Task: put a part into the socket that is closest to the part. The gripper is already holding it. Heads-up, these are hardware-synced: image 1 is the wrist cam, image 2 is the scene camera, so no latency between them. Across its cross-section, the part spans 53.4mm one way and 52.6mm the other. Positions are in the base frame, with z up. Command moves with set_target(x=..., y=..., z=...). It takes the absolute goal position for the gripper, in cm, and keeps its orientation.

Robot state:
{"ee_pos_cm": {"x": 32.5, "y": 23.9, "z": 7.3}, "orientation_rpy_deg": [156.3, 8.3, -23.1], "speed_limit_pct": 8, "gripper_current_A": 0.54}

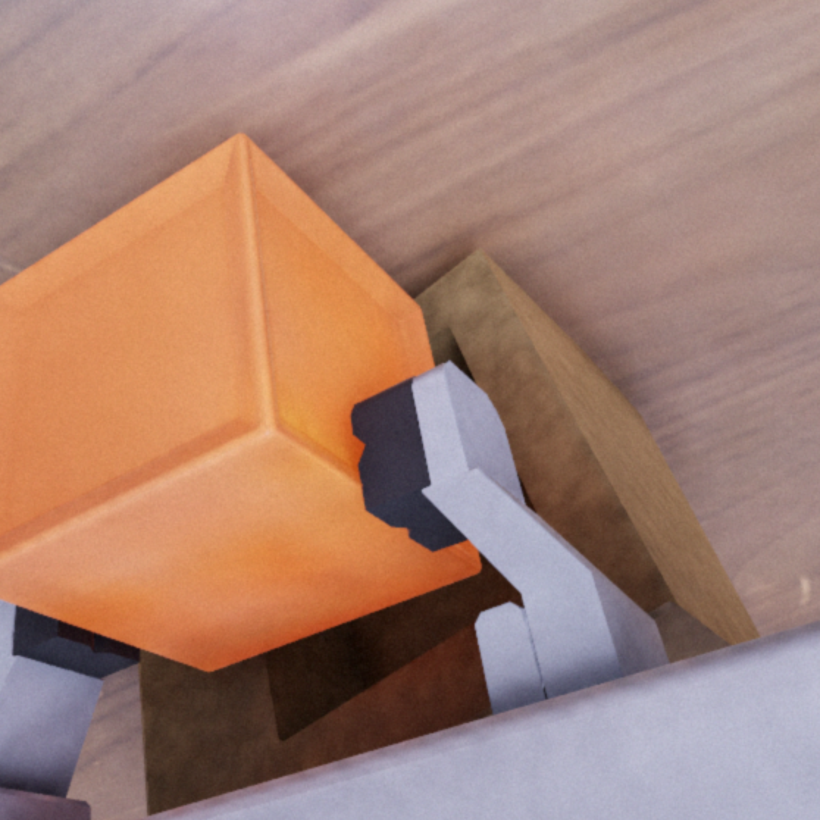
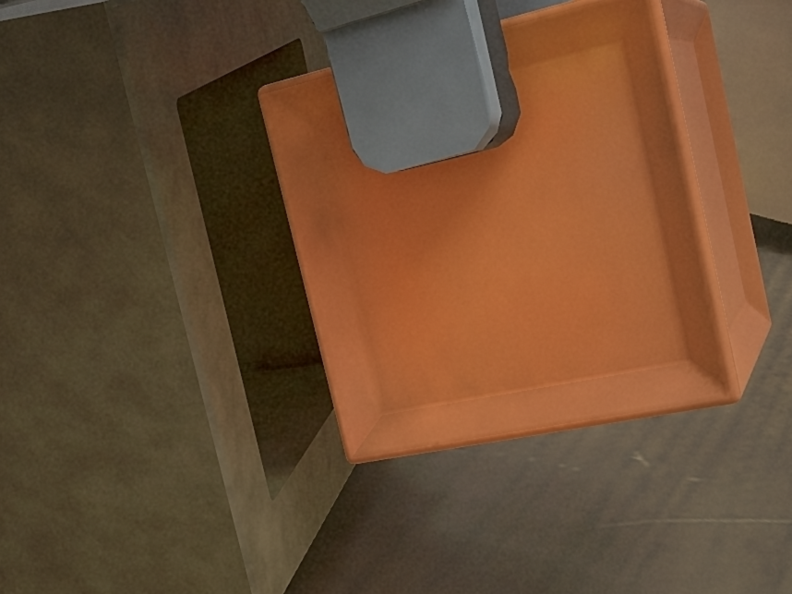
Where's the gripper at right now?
{"x": 32.5, "y": 23.9, "z": 7.3}

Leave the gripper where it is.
set_target(x=32.5, y=23.9, z=7.3)
